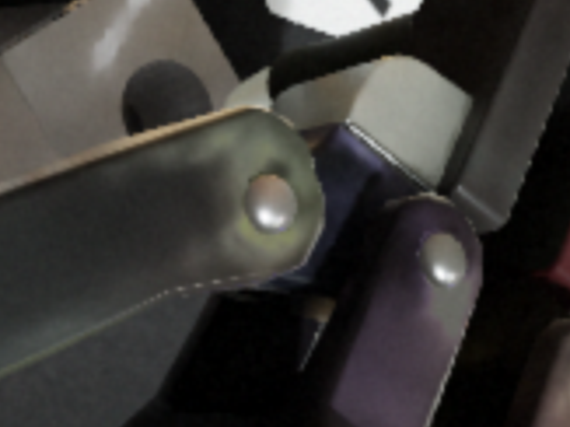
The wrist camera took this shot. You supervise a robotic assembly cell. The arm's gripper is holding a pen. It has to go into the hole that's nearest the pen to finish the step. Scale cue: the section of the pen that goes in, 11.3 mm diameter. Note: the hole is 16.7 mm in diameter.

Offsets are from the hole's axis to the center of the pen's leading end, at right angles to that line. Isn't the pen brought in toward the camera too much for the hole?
No
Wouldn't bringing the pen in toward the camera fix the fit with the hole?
Yes
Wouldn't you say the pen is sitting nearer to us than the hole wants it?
No
